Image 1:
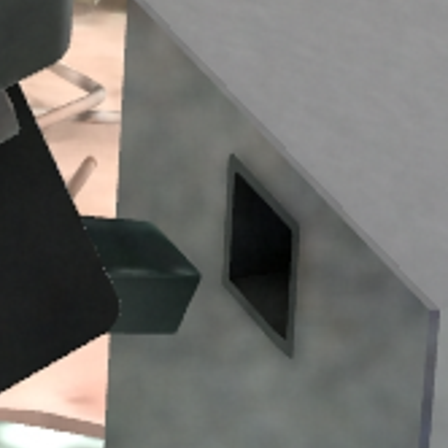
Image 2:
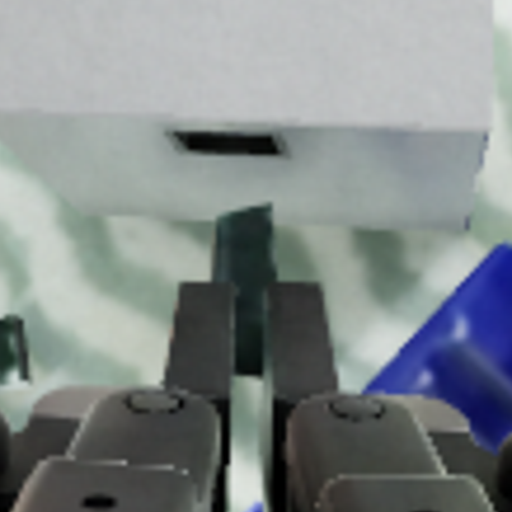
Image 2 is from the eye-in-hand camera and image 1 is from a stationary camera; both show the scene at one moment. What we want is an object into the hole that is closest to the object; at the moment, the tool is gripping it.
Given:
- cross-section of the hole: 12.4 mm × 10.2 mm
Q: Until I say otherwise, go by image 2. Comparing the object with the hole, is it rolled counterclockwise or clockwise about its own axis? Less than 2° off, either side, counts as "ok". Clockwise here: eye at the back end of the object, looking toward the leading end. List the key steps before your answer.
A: Across its leading end, its midline runs from (233, 208) to (271, 213)
Matched to the hole, that would run from (233, 210) to (271, 211)
So it's rolled about 15° clockwise
So: clockwise

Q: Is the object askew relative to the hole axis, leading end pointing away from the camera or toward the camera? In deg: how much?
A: away, 14°

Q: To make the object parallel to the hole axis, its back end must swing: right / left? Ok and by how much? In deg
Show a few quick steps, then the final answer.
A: Leading end at (252, 210)
20 mm back along its center line: (239, 363)
If it were straight, that would be at (241, 371)
The difference has a component of 2.4 px left
At about 8.36 px/mm, that's 2.4 / 8.36 = 0.3 mm
Its back end leans asin(0.3 / 20) = 1° that way, so its leading end points right
So: right, 1°
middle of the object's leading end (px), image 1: (182, 287)
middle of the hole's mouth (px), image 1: (260, 255)
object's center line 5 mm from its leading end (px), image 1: (127, 282)
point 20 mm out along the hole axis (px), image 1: (31, 286)
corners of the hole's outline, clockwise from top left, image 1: (234, 168), (293, 232), (286, 344), (227, 278)
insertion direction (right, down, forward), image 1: [0.92, -0.10, 0.37]
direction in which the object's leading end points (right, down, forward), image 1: [0.87, 0.12, 0.47]
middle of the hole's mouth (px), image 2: (228, 144)
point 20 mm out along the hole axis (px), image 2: (216, 302)
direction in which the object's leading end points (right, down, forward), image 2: [0.06, -0.89, 0.46]
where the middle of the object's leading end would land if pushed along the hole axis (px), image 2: (256, 145)
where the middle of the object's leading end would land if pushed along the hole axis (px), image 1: (277, 274)

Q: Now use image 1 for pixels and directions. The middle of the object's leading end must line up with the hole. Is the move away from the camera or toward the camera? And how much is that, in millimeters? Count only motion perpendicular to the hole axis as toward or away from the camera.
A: away, 3.2 mm

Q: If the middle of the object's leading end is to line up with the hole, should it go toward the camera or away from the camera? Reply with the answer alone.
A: away

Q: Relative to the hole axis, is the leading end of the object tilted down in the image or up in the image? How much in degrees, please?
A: down, 12°

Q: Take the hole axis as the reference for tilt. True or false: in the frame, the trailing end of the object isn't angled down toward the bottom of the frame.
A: True

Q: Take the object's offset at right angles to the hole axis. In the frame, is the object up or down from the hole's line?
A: It's down from the line in the frame.
